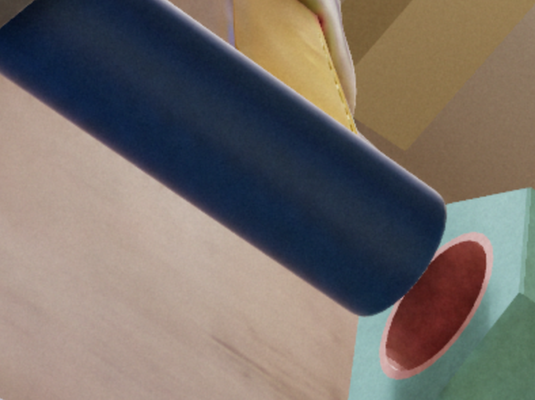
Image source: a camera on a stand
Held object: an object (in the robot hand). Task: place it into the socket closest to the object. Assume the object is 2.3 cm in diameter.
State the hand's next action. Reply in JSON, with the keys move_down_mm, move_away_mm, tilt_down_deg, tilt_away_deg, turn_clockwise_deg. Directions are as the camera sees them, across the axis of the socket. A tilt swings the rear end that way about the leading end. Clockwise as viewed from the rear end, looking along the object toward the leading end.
{"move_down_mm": 3.2, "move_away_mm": -2.7, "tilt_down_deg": 0, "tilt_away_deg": 2, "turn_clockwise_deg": 0}
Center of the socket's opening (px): (435, 305)
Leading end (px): (399, 256)
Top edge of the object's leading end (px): (442, 195)
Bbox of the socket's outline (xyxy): [385, 240, 486, 371]
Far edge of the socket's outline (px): (409, 287)
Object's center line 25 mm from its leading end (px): (278, 172)
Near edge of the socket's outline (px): (462, 324)
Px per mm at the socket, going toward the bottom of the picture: 6.4
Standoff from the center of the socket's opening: 8.5 mm
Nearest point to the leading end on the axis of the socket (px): (394, 277)
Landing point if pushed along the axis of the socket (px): (440, 284)
